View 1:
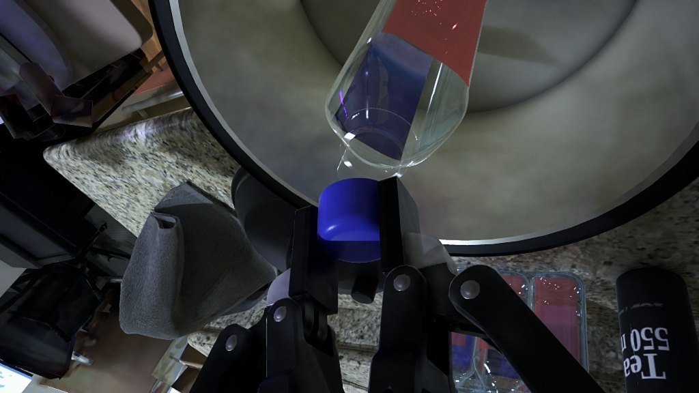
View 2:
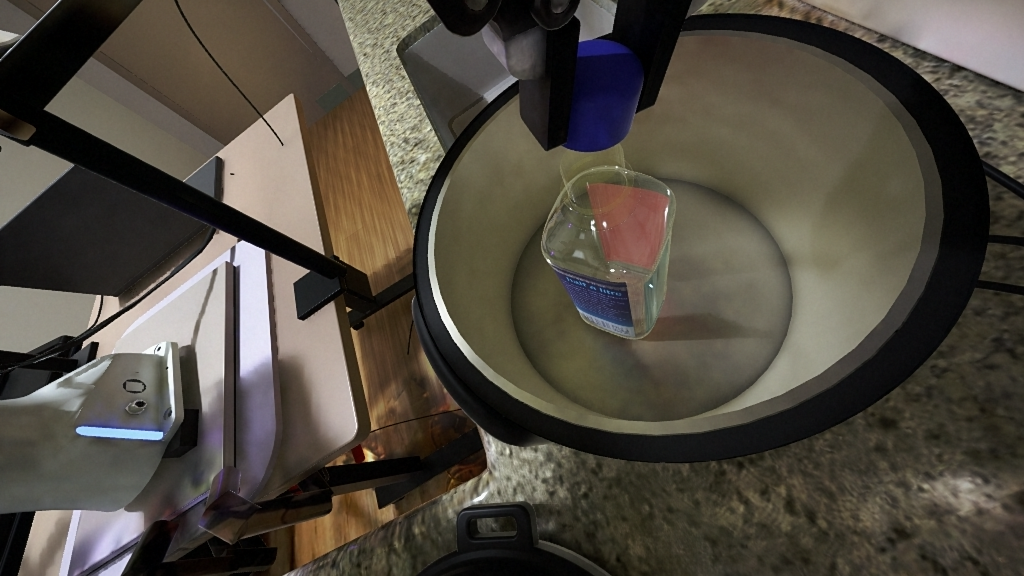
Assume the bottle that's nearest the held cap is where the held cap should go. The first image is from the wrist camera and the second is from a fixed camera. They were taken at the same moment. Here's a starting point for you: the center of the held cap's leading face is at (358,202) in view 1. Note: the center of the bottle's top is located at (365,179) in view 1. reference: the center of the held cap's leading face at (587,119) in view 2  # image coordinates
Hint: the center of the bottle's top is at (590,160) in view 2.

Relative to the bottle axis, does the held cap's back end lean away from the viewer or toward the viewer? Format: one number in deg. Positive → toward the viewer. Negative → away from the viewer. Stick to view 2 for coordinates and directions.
+3
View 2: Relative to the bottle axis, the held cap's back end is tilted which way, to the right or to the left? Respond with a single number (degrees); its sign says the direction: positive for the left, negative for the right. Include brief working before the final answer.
Leading end at (587,119)
20 mm back along its center line: (595,65)
If it were straight, that would be at (577,67)
The difference has a component of 19.4 px to the right
At about 3.48 px/mm, that's 19.4 / 3.48 = 5.6 mm
Its back end leans asin(5.6 / 20) = 16° that way, so its leading end points to the left
Answer: -16
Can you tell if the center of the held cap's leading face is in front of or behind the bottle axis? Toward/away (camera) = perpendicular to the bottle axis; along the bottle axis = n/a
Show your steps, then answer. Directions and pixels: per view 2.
View 2: leading end at (587,119), bottle at (590,160)
View 1: leading end at (358,202), bottle at (365,179)
Let g be the gap along the axis, d the offset away from view 2's camera, and s the offset to the right in view 2
s ≈ 2.0 mm
In view 2 it looks 13.9 mm out along the axis: 0.69 g + 0.72 d - 0.01 s = 13.9
In view 1 it looks 9.7 mm out along the axis: 0.77 g - 0.61 d - 0.19 s = 9.7
Solving: g = 16.1 mm, d = 3.9 mm
Answer: Behind
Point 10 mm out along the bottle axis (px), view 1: (358,196)
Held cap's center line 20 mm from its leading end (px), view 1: (358,246)
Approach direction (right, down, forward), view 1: [0.29, -0.74, 0.60]
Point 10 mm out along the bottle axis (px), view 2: (586,141)
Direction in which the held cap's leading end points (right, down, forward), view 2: [0.09, 0.37, 0.92]
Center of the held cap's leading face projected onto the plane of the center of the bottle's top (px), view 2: (594,152)
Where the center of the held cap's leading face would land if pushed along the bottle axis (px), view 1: (369,173)
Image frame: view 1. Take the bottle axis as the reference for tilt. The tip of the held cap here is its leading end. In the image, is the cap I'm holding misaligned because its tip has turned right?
No
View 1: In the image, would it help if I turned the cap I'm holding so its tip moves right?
Yes
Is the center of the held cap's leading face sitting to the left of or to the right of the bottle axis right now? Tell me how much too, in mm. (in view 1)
Right, 0.8 mm
